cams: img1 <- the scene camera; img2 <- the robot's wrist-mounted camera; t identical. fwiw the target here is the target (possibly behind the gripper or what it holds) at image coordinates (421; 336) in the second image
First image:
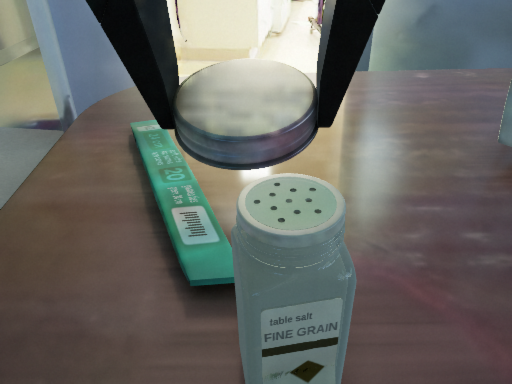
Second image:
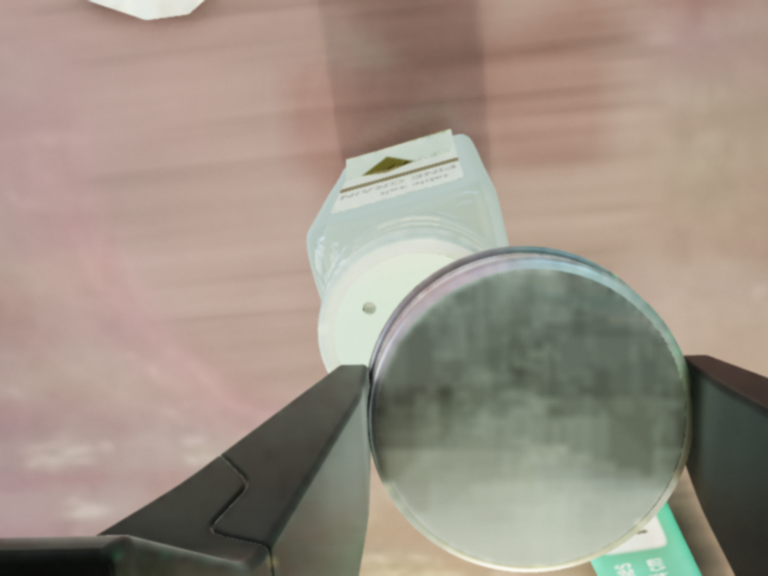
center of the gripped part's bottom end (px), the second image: (519, 399)

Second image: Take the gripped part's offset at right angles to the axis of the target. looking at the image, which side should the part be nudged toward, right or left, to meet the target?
left

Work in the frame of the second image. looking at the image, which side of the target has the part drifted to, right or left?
right
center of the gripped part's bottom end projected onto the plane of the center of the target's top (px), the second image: (497, 318)

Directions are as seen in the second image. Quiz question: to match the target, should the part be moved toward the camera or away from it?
Away from it

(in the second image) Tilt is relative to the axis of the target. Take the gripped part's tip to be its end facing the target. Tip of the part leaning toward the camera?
No

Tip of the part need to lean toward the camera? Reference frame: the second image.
Yes
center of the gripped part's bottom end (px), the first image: (246, 122)
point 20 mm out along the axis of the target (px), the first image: (291, 151)
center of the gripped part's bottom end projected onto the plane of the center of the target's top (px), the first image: (249, 205)
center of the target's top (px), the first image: (289, 201)
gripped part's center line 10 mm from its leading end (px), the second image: (528, 419)
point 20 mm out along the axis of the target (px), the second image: (422, 385)

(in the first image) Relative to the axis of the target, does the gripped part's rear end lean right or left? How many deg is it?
left, 1°
